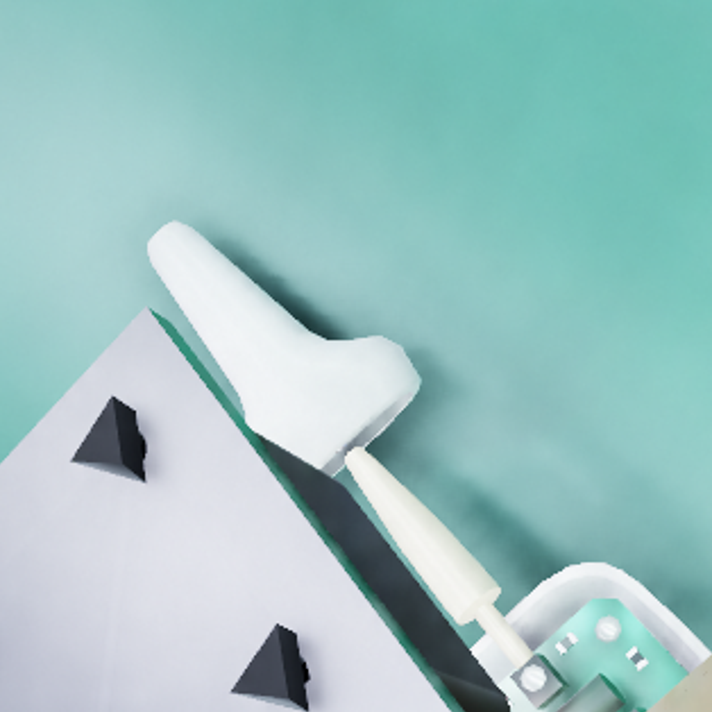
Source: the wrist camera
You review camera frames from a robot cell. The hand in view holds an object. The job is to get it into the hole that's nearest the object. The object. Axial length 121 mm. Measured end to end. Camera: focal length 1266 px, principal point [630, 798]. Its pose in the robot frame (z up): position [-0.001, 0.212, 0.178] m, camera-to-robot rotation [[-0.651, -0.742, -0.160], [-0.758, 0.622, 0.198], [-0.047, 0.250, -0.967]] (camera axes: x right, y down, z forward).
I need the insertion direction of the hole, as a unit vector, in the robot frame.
[1.00, 0.00, 0.00]
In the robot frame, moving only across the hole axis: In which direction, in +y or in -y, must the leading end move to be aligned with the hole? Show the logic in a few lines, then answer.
Move right ≈ 0.1 mm, along [0.00, -0.98, -0.19]
Move away from the camera ≈ 9.9 mm, along [0.00, 0.19, -0.98]
y: 0.1 × -0.98 + 9.9 × 0.19 = 1.8 mm
So: +y
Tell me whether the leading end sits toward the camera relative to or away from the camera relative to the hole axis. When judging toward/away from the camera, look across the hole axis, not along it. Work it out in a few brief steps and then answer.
Leading end at [353, 454], hole at [350, 450]
Gap along the axis ≈ 2.4 mm
Pushed straight in, it lands at [339, 439]
Its miss has a component of 15.3 px toward the camera
Scale that way ≈ 1.54 px/mm
Offset = 15.3 / 1.54 = 9.9 mm
So: toward
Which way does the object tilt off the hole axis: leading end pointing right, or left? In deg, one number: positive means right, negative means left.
+1
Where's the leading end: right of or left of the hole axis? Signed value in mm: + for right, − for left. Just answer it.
-0.1
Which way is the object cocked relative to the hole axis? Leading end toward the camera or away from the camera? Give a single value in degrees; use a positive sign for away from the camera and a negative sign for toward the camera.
+13
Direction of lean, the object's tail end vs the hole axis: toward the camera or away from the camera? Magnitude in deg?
toward, 13°
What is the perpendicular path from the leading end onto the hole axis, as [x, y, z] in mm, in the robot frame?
[0.0, 1.7, -9.8]
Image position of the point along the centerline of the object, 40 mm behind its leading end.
[560, 703]
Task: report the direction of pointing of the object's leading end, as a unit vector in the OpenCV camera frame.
[-0.64, -0.77, 0.07]
